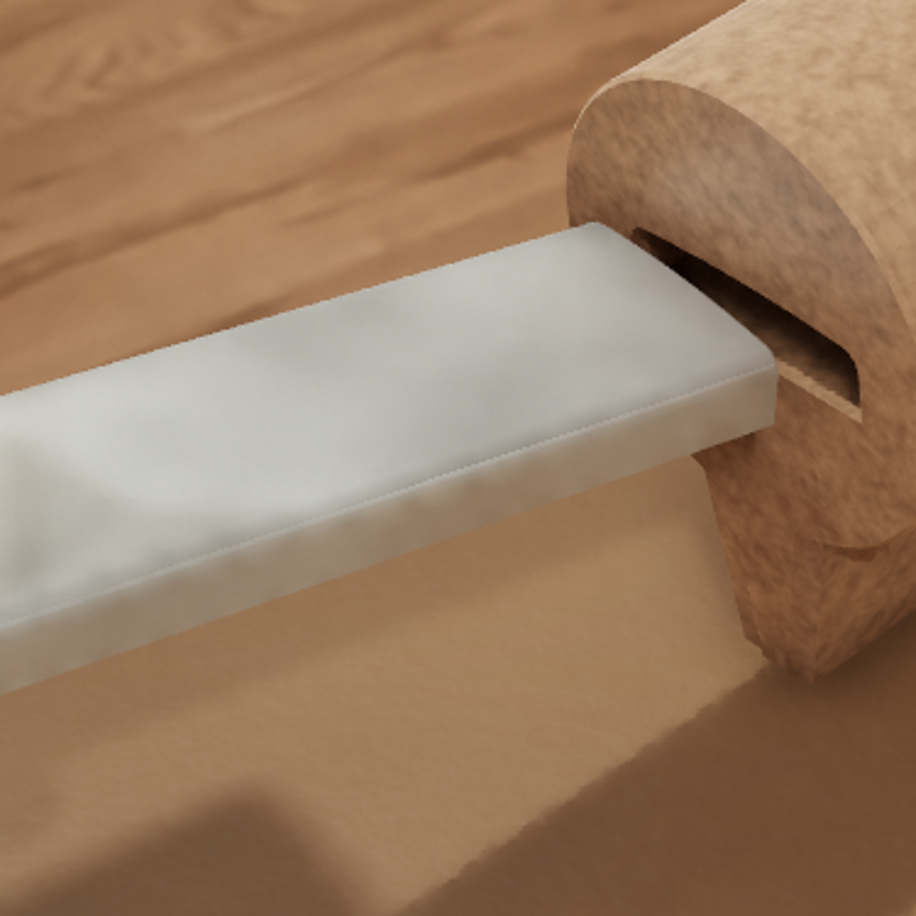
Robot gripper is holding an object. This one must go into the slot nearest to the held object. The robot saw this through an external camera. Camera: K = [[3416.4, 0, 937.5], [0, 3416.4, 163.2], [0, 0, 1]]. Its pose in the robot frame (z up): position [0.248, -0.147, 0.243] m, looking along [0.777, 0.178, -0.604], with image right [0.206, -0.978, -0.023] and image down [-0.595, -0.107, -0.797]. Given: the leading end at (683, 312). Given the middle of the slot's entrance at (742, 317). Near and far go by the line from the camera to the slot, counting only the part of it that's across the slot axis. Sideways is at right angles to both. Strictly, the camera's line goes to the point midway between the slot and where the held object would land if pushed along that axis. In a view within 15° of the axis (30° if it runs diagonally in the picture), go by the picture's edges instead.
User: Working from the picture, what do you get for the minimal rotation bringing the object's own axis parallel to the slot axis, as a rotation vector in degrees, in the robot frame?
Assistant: [-6, -9, 7]

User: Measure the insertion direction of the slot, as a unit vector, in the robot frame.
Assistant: [0.85, -0.53, 0.00]

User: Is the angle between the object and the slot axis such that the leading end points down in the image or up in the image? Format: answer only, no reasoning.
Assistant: Down

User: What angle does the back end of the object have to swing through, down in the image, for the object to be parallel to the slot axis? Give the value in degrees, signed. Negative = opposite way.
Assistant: 13

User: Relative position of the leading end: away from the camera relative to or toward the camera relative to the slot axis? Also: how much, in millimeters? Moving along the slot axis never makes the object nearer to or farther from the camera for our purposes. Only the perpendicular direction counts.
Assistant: 0.0 mm

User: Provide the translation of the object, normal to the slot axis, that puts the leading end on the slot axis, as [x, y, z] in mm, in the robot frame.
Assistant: [-1.3, -2.0, -2.2]

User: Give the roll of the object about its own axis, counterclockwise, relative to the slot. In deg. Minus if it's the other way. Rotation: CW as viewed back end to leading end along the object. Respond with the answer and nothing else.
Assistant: 1

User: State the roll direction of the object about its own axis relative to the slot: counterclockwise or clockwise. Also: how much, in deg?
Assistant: 1 degree counterclockwise

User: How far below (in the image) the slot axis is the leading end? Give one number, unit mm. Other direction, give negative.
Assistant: -3.2

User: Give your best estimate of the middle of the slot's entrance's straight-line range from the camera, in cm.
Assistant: 30.6 cm

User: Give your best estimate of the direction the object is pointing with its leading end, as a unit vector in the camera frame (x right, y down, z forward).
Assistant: [0.77, -0.23, 0.60]

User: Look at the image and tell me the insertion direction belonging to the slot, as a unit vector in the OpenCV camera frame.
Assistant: [0.69, -0.45, 0.57]

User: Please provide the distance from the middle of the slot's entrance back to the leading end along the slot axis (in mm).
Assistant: 4.8

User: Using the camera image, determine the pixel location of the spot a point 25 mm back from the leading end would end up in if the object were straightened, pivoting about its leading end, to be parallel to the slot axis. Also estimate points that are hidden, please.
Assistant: (466, 453)

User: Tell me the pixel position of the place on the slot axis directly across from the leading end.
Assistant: (703, 343)

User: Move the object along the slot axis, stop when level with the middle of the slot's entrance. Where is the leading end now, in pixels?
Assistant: (722, 287)
